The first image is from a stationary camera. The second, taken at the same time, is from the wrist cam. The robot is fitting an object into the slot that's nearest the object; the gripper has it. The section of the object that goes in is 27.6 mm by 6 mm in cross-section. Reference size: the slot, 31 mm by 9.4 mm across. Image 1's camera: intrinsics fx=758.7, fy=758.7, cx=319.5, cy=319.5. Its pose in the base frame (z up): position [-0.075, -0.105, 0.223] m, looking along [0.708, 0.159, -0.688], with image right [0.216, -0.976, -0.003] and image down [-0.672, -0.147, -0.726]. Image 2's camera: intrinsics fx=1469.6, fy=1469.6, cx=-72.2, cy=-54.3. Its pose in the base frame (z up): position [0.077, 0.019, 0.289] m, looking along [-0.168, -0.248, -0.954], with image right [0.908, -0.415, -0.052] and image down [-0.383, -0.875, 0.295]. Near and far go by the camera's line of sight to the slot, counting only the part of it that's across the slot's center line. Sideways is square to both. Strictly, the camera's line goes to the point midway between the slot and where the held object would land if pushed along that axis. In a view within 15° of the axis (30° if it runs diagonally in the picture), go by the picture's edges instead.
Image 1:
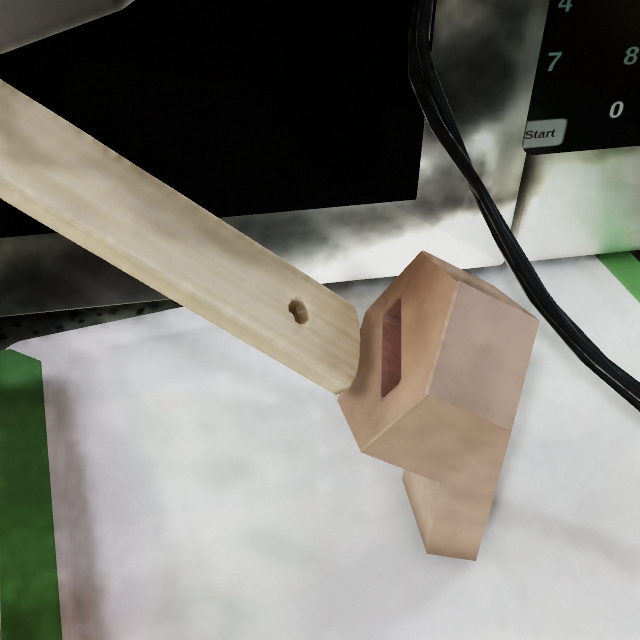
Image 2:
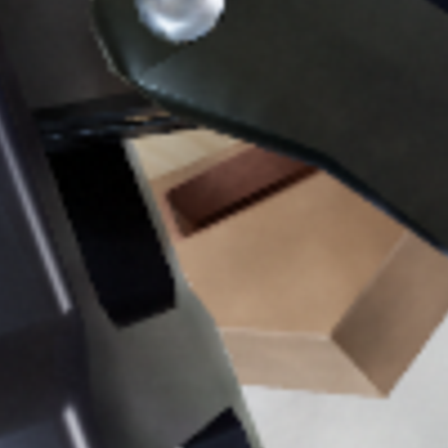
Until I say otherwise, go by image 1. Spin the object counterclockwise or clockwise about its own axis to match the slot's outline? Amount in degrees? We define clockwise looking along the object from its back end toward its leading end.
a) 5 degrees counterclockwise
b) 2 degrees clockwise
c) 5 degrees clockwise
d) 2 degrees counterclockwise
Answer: a
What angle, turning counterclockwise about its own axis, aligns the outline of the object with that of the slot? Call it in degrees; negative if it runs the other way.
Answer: 5
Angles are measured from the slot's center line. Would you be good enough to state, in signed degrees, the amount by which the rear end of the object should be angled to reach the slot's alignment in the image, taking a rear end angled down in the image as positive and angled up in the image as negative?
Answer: +7°
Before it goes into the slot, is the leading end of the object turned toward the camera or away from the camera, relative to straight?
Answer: away
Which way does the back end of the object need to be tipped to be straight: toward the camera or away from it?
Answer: The back end needs to be tipped away from the camera.
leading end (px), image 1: (354, 354)
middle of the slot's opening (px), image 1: (391, 346)
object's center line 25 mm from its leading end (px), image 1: (283, 310)
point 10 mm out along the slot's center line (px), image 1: (360, 332)
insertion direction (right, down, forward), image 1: [0.87, 0.38, 0.31]
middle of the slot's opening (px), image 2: (258, 173)
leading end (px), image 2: (201, 141)
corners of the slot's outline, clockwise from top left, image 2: (163, 192), (335, 105), (358, 152), (181, 240)
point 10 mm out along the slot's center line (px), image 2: (234, 144)
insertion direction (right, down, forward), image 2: [0.52, 0.54, 0.66]
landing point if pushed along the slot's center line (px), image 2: (224, 167)
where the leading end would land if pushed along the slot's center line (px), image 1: (383, 367)
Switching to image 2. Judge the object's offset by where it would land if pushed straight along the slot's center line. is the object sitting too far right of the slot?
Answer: no
